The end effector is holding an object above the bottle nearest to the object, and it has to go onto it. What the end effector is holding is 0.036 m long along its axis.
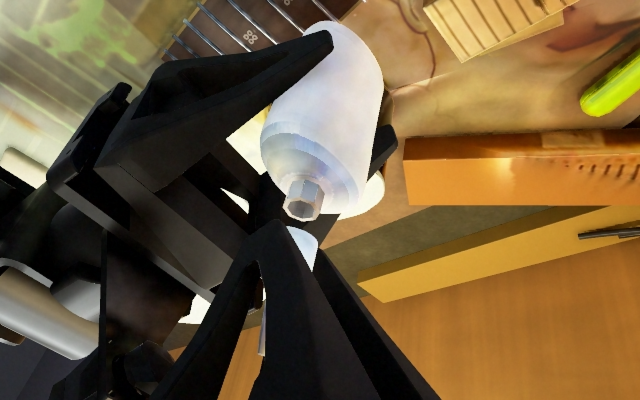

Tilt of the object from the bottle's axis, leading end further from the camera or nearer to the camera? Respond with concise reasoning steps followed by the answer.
If it were straight, the object would be seen about 57° from end-on
It's seen about 63° from end-on
Its rear end leans 63 - 57 = 6° further from the camera, so its leading end points nearer to the camera
So: nearer

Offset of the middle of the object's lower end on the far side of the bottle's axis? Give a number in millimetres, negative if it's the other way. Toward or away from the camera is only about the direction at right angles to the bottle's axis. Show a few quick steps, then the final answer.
Leading end at (292,239), bottle at (301,209)
Gap along the axis ≈ 11.6 mm
Pushed straight on, it lands at (300,210)
Its miss has a component of 1.1 px further from the camera
Scale that way ≈ 1.86 px/mm
Offset = 1.1 / 1.86 = 0.6 mm
So: +0.6

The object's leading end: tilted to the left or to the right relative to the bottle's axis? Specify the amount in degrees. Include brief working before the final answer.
Leading end at (292,239)
30 mm back along its center line: (266,335)
If it were straight, that would be at (264,330)
The difference has a component of 3.4 px to the right
At about 3.7 px/mm, that's 3.4 / 3.7 = 0.9 mm
Its rear end leans asin(0.9 / 30) = 2° that way, so its leading end points to the left
So: 2° left
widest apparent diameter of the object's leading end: 53 px
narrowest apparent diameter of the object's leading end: 24 px
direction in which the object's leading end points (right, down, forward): [0.20, -0.82, 0.53]
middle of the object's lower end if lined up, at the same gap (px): (292,238)
